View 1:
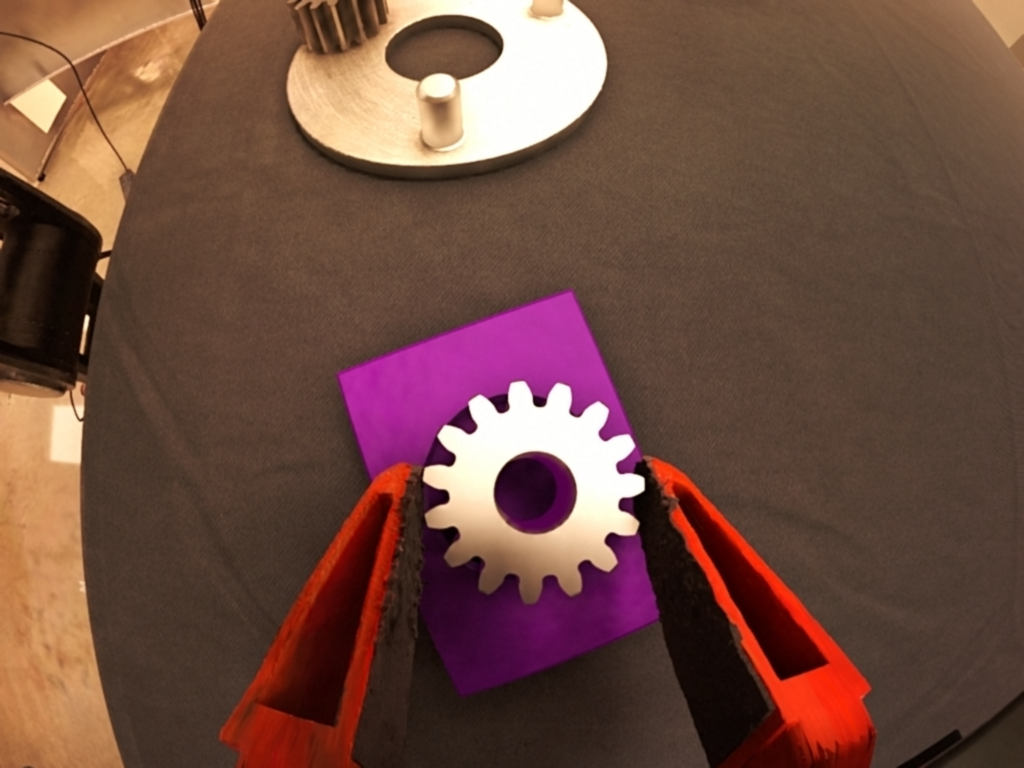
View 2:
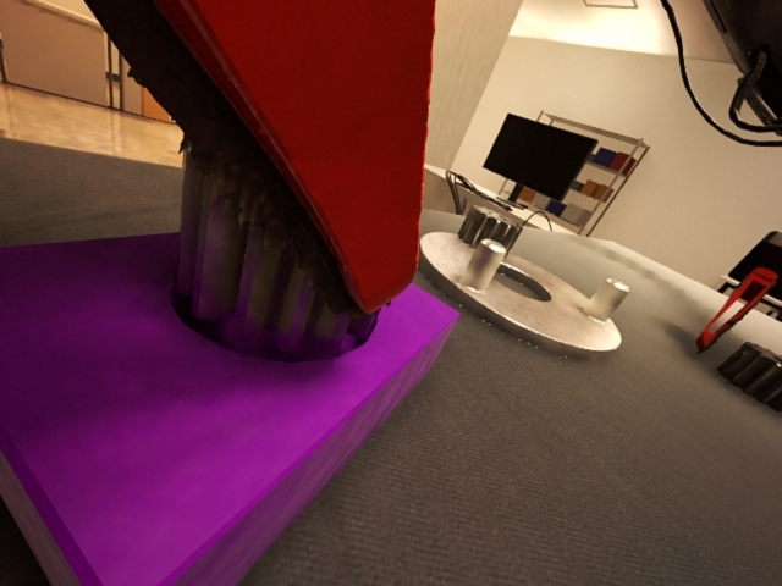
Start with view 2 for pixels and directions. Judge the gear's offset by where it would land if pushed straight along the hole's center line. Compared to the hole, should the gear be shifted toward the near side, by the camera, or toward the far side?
Toward the far side, 2.1 mm.
